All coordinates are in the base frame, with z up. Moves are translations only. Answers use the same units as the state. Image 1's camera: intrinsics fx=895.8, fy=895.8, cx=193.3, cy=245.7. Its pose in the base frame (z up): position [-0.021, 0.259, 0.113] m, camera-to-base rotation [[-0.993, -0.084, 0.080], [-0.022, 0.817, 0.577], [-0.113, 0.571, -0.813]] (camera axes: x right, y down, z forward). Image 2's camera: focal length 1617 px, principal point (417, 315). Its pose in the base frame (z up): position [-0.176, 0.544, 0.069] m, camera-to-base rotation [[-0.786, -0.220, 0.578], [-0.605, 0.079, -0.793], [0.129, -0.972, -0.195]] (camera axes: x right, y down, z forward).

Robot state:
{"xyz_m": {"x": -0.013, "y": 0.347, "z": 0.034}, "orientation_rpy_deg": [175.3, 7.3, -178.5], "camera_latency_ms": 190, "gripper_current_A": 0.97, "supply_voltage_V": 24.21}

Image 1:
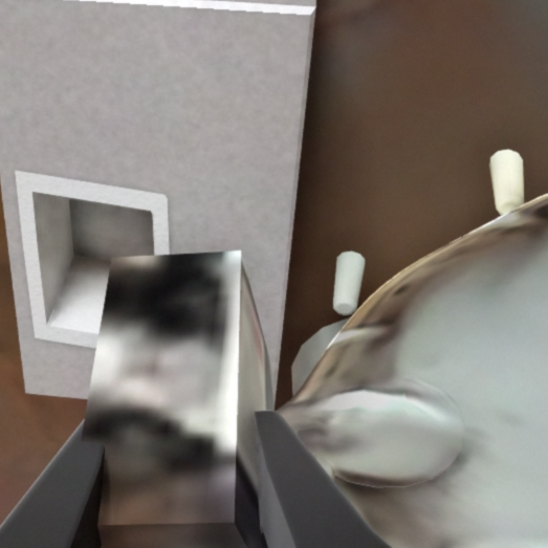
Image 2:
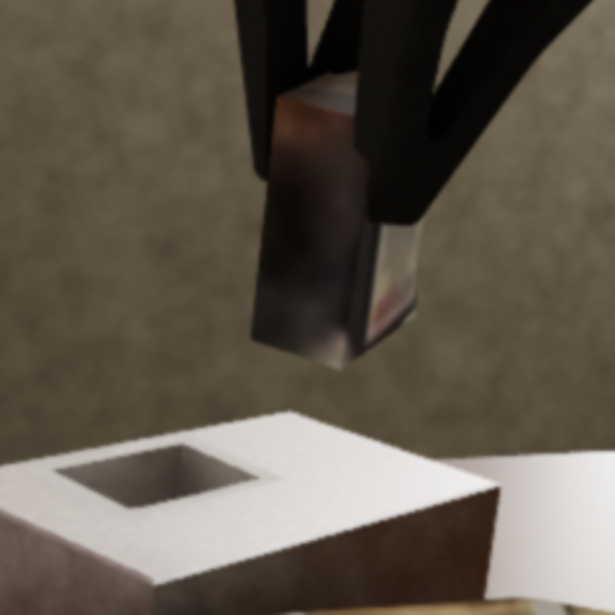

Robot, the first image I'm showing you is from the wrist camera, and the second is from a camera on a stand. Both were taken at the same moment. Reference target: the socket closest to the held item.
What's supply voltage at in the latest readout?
24.21 V
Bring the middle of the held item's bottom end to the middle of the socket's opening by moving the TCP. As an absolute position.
{"x": 0.008, "y": 0.363, "z": 0.005}
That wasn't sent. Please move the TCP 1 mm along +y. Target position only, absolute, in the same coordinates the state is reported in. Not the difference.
{"x": -0.013, "y": 0.348, "z": 0.034}
